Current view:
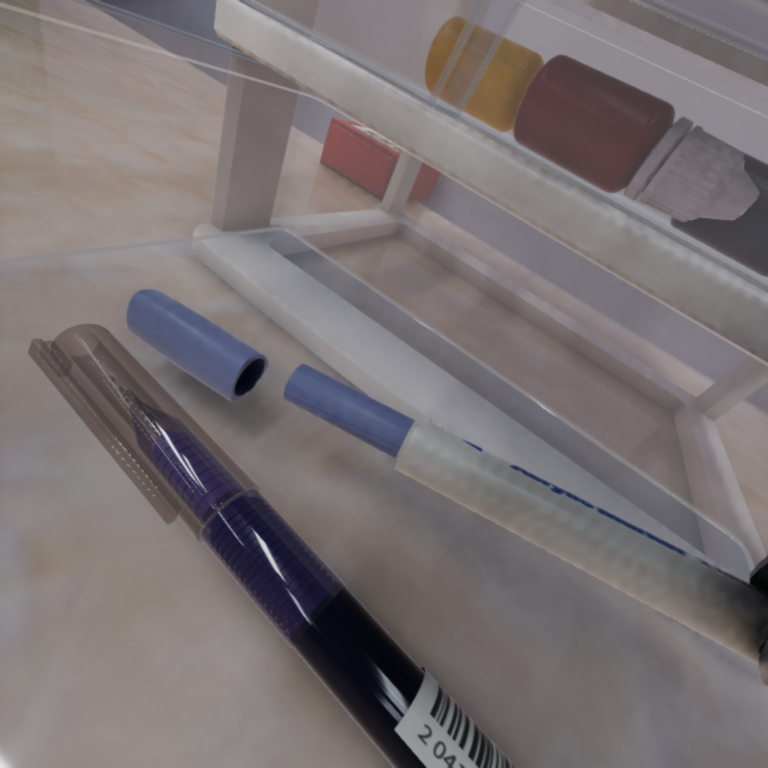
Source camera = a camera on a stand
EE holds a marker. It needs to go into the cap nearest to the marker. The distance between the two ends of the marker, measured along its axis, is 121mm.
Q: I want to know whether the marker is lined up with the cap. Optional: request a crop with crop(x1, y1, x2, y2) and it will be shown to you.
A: crop(220, 260, 460, 500)
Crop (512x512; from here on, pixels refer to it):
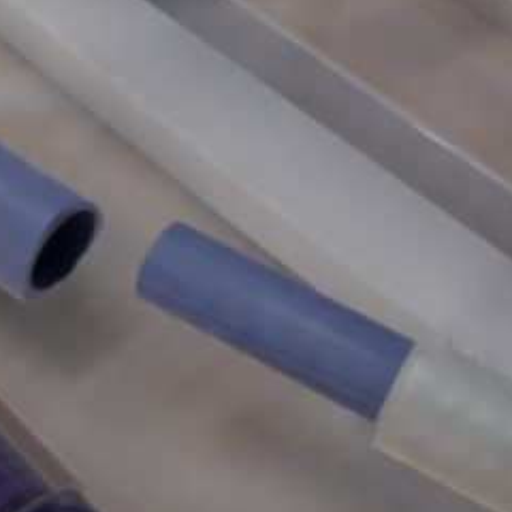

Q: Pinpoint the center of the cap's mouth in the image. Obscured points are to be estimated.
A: (64, 249)

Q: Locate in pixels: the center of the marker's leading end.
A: (161, 260)

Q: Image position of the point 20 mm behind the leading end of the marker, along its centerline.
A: (330, 349)

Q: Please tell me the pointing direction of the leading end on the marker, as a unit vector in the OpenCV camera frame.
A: [-0.88, -0.44, 0.15]

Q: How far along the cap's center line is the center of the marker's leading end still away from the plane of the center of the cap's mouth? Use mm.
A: 9.7 mm

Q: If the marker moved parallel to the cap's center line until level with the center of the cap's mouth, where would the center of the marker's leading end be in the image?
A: (84, 211)

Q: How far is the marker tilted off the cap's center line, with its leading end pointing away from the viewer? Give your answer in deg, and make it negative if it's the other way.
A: +4

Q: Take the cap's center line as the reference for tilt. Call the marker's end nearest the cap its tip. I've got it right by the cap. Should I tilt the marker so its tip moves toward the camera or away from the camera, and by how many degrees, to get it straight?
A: Tip toward the camera, 4°

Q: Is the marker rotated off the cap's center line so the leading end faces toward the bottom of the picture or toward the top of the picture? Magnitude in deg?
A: 5° down

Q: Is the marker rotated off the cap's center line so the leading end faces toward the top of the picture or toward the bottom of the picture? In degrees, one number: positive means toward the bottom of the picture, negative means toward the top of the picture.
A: +5

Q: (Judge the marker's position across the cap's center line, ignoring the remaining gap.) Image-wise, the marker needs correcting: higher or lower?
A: Lower

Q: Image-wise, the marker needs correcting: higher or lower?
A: Lower
